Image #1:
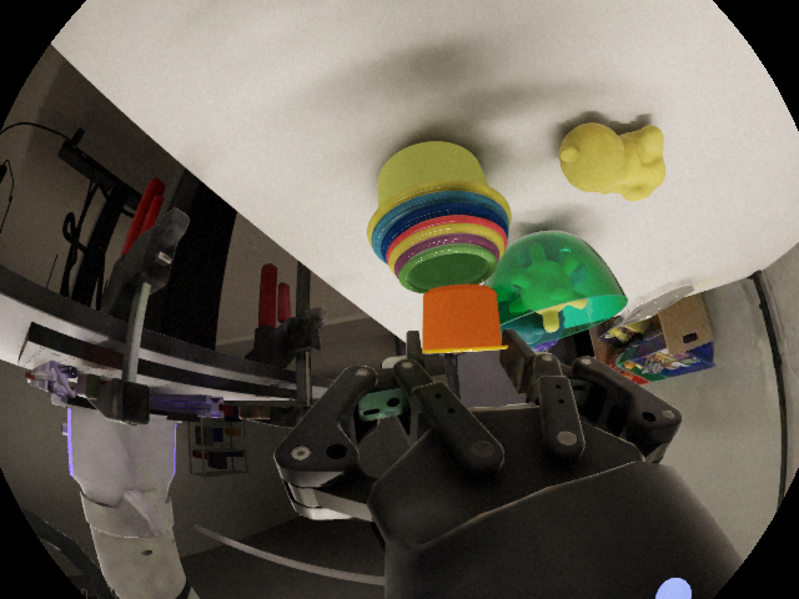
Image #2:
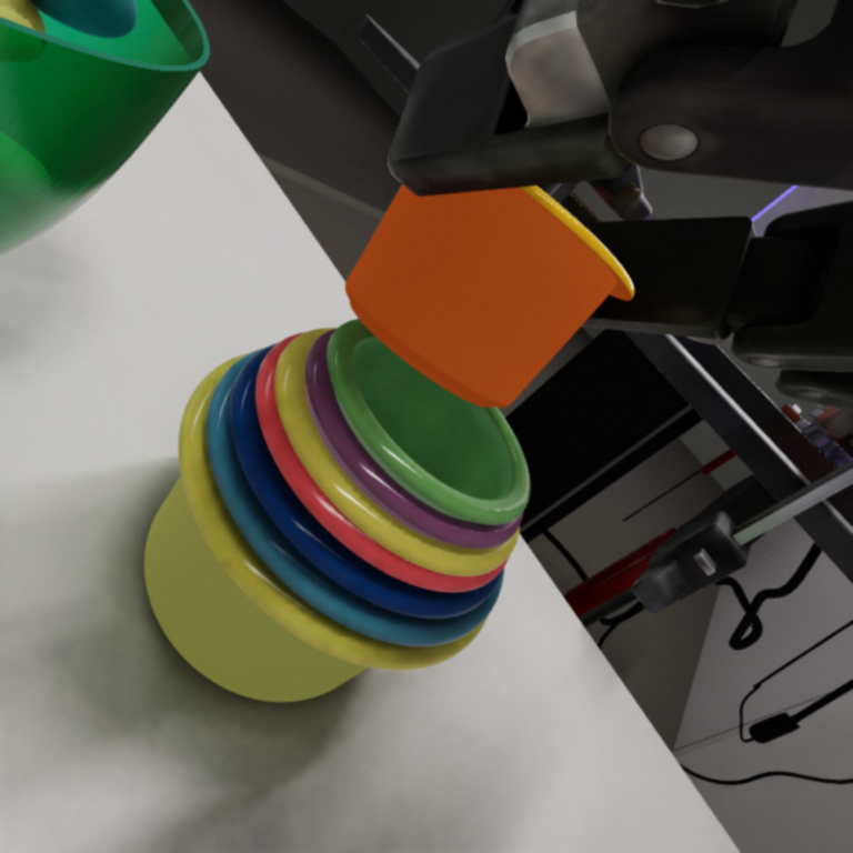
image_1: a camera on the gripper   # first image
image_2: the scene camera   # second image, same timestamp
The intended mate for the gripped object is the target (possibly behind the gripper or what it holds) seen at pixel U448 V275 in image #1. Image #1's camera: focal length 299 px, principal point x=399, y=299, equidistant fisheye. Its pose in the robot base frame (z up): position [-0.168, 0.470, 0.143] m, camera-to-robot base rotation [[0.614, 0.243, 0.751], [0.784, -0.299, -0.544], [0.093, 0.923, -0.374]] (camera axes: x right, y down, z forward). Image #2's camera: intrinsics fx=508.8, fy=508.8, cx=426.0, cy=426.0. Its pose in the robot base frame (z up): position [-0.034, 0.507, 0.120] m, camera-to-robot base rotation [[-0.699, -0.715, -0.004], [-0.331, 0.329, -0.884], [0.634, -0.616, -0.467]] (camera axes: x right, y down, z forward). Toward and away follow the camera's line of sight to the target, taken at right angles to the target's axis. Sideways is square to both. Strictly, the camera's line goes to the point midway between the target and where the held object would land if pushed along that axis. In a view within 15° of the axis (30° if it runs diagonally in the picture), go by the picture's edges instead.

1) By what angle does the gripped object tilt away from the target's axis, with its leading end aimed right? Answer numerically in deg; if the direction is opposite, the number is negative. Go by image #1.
6.7

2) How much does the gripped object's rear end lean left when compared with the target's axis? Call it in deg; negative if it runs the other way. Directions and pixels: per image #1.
6.7

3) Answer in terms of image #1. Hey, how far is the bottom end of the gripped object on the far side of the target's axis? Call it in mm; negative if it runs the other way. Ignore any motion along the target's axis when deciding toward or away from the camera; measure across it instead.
10.4

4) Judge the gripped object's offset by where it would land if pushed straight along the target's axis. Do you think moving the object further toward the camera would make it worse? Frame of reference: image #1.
No

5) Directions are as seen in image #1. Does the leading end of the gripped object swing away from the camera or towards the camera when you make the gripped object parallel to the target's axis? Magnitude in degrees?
11.6 degrees away

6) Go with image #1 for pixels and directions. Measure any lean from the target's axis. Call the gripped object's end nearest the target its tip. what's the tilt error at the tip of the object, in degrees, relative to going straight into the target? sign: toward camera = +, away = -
+11.6°

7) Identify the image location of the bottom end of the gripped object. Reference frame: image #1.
x=459, y=290

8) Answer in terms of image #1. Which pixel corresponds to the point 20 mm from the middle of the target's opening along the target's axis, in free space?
x=454, y=309

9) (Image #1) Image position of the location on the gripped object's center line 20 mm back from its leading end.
x=461, y=326

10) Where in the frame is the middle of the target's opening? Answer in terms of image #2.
x=442, y=408

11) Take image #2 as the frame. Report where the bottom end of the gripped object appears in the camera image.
x=423, y=352

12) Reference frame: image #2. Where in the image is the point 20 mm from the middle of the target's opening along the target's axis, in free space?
x=508, y=343

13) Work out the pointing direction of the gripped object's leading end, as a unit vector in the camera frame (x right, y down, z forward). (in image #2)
[-0.58, 0.76, 0.29]

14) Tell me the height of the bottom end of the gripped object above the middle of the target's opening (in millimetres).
5.8

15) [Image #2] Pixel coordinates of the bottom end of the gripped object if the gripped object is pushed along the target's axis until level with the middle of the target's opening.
x=406, y=370

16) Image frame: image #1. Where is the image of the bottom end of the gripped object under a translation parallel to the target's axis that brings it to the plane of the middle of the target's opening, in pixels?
x=457, y=281

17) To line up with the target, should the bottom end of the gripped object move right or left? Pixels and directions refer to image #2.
right

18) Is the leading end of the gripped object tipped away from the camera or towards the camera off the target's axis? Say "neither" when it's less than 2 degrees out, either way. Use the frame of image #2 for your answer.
towards

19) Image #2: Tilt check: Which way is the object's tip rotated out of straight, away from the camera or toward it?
The tip is rotated 11.3° toward the camera.
